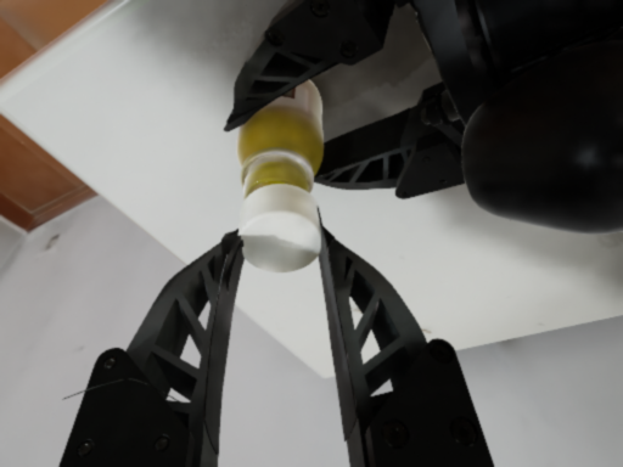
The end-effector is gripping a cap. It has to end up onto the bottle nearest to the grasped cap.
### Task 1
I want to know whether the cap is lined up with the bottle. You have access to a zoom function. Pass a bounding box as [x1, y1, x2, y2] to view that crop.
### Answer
[220, 130, 350, 260]
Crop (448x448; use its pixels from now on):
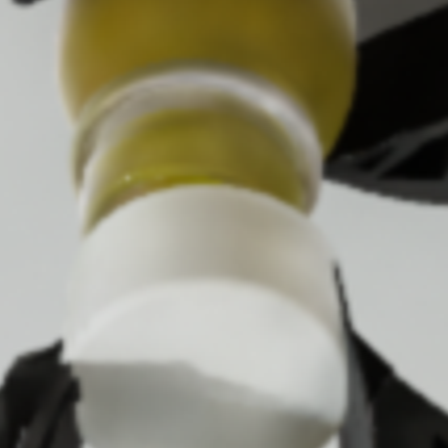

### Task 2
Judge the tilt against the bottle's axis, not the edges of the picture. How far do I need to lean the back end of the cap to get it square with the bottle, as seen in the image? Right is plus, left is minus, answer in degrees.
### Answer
-3°

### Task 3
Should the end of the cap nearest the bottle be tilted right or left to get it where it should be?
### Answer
right

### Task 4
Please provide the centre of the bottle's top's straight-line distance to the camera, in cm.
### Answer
16.2 cm

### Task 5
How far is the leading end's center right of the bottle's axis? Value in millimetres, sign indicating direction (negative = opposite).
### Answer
2.1

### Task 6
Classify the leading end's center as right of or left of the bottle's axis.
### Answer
Right

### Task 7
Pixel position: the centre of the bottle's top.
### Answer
(194, 255)

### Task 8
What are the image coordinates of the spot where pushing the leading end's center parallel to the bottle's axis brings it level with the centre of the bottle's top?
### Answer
(213, 238)

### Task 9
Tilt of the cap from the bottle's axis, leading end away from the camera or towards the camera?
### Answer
Away

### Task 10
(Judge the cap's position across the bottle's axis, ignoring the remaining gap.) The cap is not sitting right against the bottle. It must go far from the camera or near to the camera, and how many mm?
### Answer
Far from the camera, by 3.0 mm.

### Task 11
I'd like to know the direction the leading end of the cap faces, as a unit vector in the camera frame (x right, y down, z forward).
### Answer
[-0.06, -0.68, 0.73]

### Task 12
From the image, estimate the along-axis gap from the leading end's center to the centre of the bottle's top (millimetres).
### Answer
9.7 mm

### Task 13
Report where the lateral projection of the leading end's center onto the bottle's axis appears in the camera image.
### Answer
(188, 312)

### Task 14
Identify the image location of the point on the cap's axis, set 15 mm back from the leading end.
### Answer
(208, 387)

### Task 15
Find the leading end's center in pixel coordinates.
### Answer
(208, 295)
